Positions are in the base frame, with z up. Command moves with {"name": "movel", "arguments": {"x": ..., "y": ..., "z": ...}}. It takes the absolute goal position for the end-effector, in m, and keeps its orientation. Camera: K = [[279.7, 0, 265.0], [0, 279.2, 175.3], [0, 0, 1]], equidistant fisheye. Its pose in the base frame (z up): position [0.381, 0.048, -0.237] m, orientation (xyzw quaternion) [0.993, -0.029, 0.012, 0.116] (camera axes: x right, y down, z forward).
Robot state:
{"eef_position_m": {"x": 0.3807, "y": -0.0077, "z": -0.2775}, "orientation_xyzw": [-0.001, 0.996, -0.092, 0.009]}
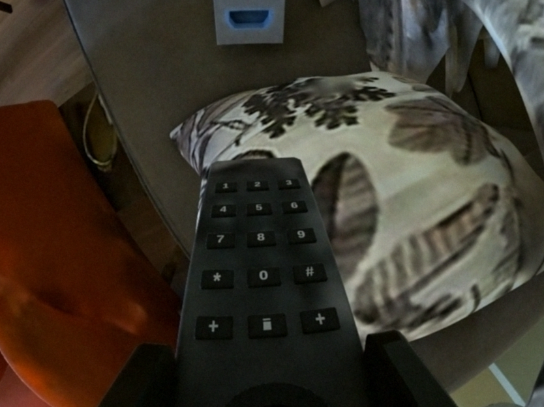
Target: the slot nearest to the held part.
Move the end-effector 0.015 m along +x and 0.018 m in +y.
{"name": "movel", "arguments": {"x": 0.3957, "y": 0.0103, "z": -0.2775}}
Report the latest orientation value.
[-0.001, 0.996, -0.092, 0.009]
